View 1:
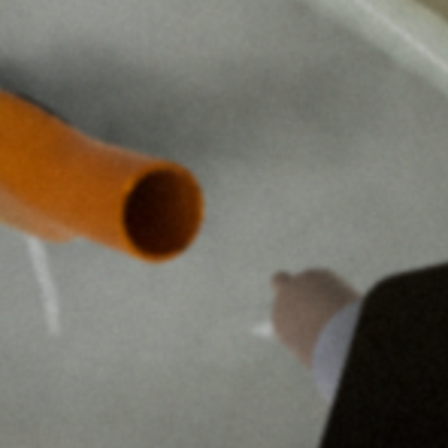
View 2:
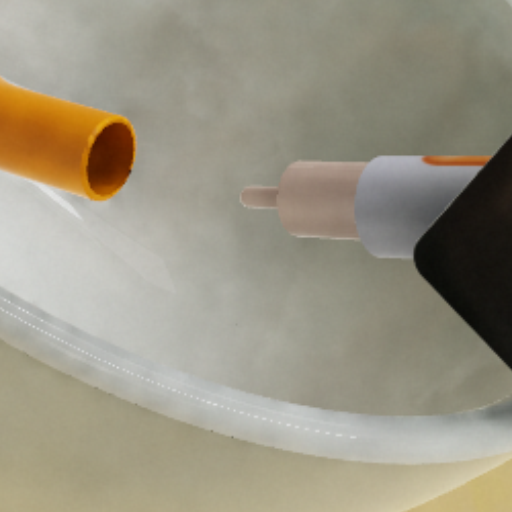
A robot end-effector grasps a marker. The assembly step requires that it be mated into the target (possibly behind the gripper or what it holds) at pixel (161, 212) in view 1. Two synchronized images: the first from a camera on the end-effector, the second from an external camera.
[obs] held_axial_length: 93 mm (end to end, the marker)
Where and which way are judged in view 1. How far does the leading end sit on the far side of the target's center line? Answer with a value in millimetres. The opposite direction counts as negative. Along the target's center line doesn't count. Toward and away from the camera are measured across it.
+1.6
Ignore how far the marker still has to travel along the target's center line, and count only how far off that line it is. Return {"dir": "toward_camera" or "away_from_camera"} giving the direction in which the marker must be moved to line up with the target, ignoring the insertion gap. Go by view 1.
{"dir": "toward_camera"}
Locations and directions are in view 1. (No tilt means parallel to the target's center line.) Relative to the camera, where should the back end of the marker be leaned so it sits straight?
Away from the camera
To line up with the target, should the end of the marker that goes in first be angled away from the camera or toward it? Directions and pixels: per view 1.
toward
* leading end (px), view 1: (277, 278)
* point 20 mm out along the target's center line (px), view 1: (272, 249)
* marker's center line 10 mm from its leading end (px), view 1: (323, 321)
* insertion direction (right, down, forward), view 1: [-0.55, -0.25, 0.80]
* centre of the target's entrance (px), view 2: (110, 159)
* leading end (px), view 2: (242, 196)
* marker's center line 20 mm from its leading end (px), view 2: (402, 201)
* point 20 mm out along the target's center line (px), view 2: (253, 203)
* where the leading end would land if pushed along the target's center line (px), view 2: (97, 152)
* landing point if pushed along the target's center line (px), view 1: (167, 240)
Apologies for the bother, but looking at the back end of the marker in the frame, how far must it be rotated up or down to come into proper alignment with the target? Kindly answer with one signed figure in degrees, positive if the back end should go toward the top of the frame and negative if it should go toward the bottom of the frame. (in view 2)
-12°
